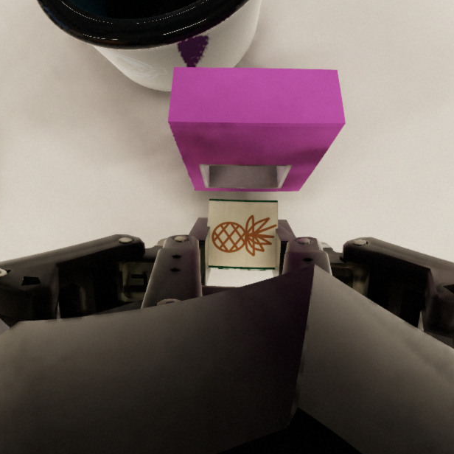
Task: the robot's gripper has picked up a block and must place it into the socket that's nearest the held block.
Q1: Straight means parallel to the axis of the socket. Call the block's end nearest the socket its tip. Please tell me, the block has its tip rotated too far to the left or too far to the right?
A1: Too far to the right.
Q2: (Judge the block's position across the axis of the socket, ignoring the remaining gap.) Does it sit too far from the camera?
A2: Yes.
